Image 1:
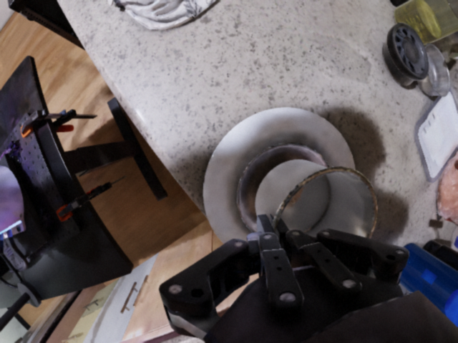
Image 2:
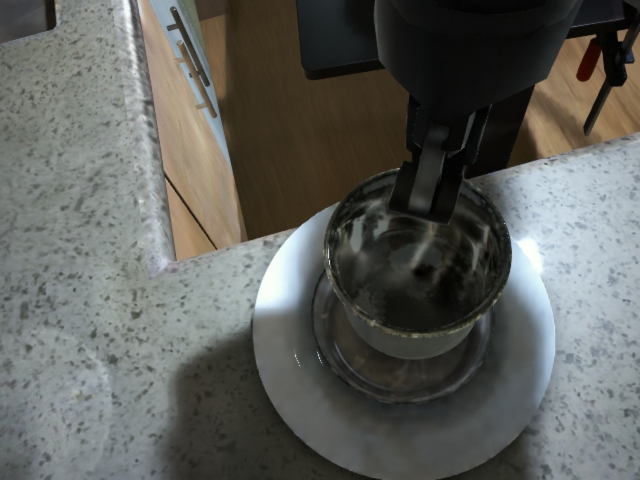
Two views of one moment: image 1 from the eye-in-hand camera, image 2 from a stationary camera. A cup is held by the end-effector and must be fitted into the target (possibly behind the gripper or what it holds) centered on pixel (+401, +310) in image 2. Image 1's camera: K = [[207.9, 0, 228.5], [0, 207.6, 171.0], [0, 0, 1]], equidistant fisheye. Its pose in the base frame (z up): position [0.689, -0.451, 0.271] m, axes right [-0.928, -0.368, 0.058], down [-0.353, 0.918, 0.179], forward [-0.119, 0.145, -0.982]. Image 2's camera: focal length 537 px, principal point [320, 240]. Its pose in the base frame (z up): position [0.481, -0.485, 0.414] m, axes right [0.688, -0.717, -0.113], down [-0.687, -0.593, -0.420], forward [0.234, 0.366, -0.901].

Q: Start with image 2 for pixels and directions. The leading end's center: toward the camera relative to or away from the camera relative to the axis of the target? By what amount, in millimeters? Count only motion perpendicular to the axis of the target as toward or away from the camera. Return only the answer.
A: Away, 3.6 mm
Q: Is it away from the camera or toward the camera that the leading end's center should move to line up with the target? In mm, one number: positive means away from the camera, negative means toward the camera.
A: -3.6
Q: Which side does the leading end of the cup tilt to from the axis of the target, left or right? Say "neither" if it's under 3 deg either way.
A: neither
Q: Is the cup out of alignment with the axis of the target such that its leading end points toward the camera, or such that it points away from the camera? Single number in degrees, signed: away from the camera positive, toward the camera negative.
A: 1
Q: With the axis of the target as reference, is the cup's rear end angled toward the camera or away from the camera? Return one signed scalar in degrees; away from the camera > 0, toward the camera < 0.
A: -1
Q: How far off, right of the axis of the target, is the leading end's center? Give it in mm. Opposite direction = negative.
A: 5.3
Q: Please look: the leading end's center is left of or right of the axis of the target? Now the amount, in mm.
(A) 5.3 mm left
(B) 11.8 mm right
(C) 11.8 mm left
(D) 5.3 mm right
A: D
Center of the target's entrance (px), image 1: [289, 195]
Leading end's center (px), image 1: [295, 200]
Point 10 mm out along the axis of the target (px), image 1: [291, 198]
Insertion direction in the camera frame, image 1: [-0.06, -0.18, 0.98]
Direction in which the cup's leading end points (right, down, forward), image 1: [-0.07, -0.18, 0.98]
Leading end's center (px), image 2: [410, 292]
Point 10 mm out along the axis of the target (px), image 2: [401, 306]
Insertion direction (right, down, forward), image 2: [0.11, 0.42, 0.90]
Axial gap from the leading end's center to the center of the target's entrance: 32.0 mm
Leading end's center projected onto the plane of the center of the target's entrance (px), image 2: [408, 306]
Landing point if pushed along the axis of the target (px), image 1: [286, 192]
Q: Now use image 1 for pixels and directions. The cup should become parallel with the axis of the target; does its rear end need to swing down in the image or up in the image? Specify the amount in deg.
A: 0 deg
